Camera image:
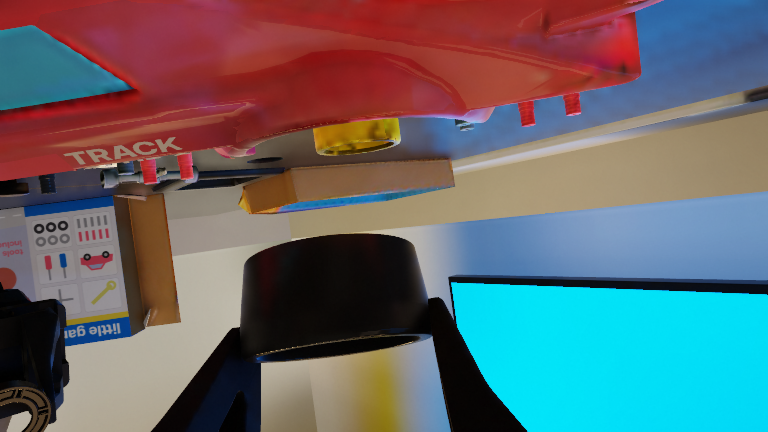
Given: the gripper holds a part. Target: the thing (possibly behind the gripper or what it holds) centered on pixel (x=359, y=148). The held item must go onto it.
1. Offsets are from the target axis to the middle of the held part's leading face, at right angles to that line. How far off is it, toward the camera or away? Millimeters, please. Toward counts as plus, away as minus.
-13.8 mm
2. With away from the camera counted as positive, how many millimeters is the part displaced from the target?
13.8 mm
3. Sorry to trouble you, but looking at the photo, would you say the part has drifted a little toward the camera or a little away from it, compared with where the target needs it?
away
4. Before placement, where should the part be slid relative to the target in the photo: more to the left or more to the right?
It should be slid more to the right.
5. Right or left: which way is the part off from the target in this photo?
It's off to the left.
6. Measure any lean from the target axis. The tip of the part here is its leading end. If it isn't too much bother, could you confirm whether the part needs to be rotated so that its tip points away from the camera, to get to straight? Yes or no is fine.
No
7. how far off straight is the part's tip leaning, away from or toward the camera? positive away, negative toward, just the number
+19°
